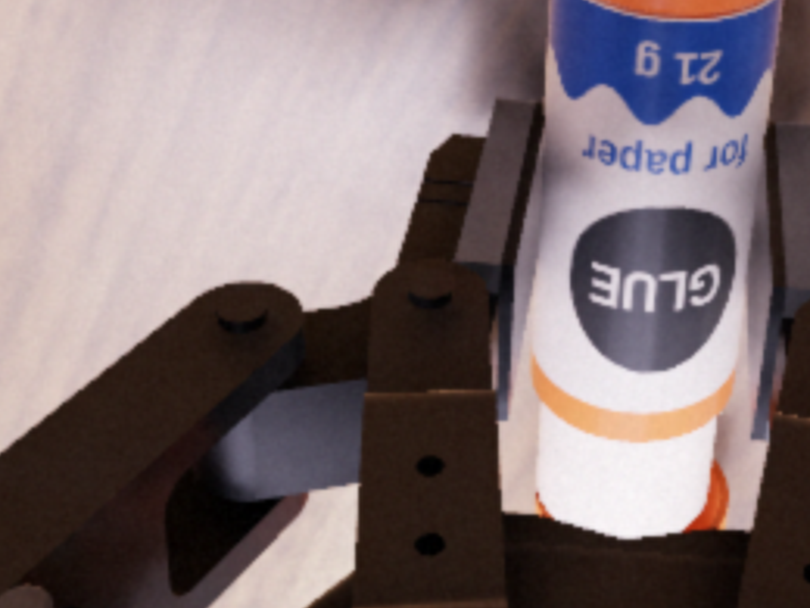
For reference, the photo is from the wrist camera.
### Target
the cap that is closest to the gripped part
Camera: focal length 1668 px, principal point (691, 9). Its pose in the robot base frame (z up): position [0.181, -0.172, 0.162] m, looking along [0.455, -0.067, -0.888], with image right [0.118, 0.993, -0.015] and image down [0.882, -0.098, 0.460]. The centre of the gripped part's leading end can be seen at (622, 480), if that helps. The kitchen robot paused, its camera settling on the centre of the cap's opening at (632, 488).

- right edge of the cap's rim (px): (720, 495)
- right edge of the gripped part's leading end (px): (708, 487)
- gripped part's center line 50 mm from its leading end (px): (648, 193)
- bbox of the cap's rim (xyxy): [545, 428, 718, 554]
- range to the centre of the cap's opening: 25.0 cm
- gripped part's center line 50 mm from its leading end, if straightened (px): (644, 188)
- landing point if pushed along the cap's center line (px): (621, 488)
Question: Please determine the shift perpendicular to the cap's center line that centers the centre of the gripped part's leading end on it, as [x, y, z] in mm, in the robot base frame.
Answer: [0.3, 1.5, -0.2]
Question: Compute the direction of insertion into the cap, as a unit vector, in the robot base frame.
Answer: [0.98, -0.19, 0.00]
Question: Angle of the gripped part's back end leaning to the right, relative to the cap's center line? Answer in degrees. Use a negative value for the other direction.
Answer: 1
